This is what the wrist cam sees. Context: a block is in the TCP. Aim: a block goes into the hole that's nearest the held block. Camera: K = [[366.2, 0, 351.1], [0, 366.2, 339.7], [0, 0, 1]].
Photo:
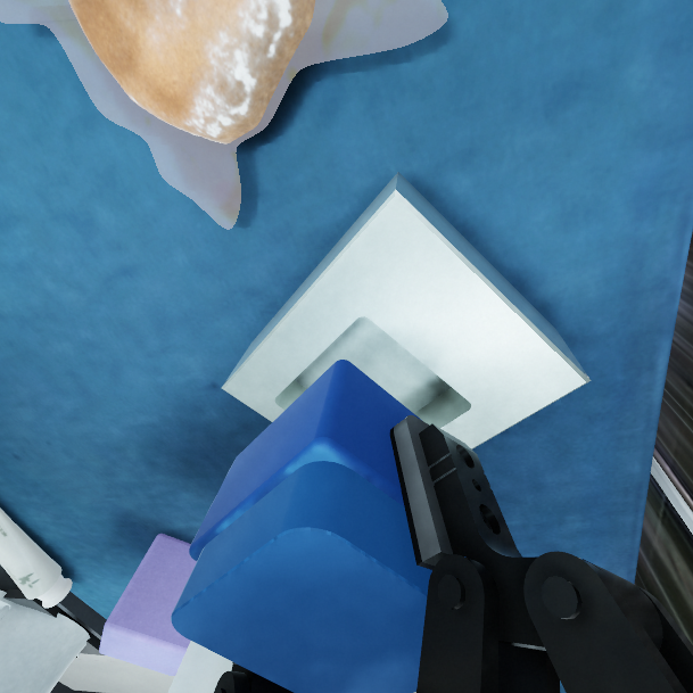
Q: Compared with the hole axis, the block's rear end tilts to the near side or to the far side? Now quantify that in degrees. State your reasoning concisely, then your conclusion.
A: Leading end at [351, 464]
50 mm back along its center line: [331, 618]
If it were straight, that would be at [326, 625]
The difference has a component of 7.3 px to the near side
At about 1.72 px/mm, that's 7.3 / 1.72 = 4.2 mm
Its rear end leans asin(4.2 / 50) = 5° that way, so its leading end points to the far side
Answer: near side, 5°

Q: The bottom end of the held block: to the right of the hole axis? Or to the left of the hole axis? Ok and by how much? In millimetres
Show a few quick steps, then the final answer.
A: Leading end at [351, 464], hole at [369, 403]
Gap along the axis ≈ 39.9 mm
Pushed straight in, it lands at [362, 393]
Its miss has a component of 7.5 px left
Scale that way ≈ 2.17 px/mm
Offset = 7.5 / 2.17 = 3.5 mm
Answer: left, 3.5 mm

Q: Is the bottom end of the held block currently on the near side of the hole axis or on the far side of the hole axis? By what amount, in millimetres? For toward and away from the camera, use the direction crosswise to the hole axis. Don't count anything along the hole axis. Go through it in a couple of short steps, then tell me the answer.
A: Leading end at [351, 464], hole at [369, 403]
Gap along the axis ≈ 39.9 mm
Pushed straight in, it lands at [362, 393]
Its miss has a component of 9.2 px to the near side
Scale that way ≈ 1.65 px/mm
Offset = 9.2 / 1.65 = 5.6 mm
Answer: near side, 5.6 mm

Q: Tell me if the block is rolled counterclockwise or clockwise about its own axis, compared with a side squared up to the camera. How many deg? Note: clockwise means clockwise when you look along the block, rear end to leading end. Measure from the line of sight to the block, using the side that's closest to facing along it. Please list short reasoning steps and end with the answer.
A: Across its leading end, its midline runs from [281, 413] to [414, 509]
Square to the camera, that would run from [264, 451] to [440, 477]
So it's rolled about 36° clockwise
Answer: clockwise, 36°

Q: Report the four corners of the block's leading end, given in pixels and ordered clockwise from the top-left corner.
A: [232, 460], [342, 354], [482, 468], [358, 544]

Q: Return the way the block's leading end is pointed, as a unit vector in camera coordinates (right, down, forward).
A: [0.10, -0.46, 0.88]

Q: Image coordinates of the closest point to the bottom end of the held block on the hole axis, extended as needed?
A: [359, 475]
